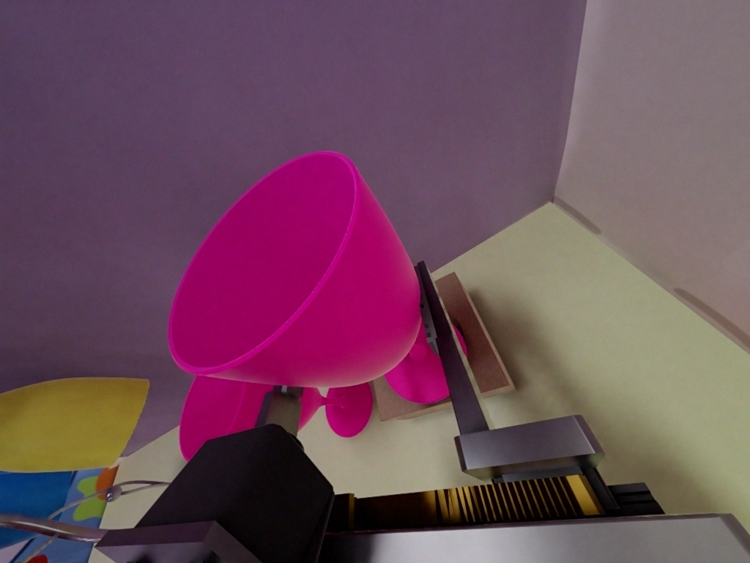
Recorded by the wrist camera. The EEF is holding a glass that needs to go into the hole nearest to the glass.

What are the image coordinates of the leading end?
(420, 354)

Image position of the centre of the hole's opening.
(422, 342)

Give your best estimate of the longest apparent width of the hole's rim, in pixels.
84 px

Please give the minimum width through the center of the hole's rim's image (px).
78 px

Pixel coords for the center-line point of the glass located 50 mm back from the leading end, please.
(398, 339)

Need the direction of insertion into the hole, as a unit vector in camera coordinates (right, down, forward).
[0.53, 0.41, 0.74]

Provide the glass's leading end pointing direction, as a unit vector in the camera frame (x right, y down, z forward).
[0.47, 0.45, 0.76]

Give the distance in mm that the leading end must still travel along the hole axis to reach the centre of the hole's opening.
12 mm

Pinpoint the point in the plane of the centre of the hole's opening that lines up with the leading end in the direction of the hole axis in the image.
(425, 356)

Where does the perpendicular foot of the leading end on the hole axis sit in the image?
(417, 340)

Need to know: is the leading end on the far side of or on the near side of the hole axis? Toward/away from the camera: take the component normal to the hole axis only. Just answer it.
Near side

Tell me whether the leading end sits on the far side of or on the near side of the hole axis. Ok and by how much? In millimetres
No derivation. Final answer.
Near side, 9 mm

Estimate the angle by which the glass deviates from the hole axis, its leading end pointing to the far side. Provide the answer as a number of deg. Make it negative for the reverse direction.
+2

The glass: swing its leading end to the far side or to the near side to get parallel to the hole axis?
Near side

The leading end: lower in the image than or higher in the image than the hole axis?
Lower

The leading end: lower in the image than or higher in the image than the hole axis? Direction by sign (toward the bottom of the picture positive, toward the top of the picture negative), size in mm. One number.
+10
